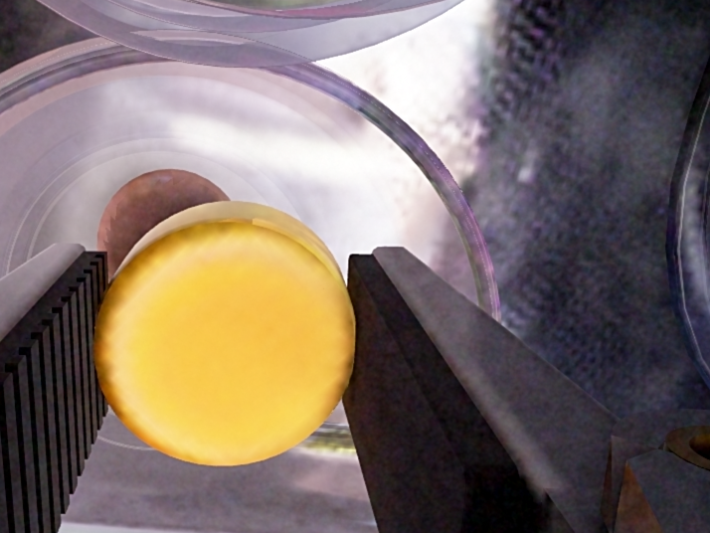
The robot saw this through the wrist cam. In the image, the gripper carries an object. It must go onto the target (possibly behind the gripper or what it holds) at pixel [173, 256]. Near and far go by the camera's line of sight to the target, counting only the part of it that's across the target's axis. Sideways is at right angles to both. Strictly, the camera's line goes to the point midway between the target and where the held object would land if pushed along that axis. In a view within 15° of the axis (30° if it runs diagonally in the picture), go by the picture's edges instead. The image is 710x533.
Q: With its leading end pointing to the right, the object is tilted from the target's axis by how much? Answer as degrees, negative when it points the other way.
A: +8
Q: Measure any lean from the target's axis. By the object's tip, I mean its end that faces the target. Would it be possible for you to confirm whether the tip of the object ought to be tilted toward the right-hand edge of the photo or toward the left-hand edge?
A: It ought to be tilted toward the left-hand edge.
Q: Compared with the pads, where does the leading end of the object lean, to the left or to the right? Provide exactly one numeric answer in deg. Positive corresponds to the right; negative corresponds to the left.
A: -1
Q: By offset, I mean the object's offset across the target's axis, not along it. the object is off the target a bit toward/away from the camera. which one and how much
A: away, 4.6 mm
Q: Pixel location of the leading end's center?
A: (226, 317)
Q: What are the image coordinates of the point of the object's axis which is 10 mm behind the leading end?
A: (226, 342)
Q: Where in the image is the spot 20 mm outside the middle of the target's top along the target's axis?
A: (185, 291)
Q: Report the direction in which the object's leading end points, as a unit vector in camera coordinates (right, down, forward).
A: [0.01, -0.34, 0.94]
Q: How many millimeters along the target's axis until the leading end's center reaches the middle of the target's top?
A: Hard to tell when looking along the axis: about 20 to 35 mm. A look from the side would help.
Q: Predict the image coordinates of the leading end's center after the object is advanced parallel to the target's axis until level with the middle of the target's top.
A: (206, 273)
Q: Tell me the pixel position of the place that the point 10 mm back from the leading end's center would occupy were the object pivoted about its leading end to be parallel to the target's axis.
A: (238, 342)
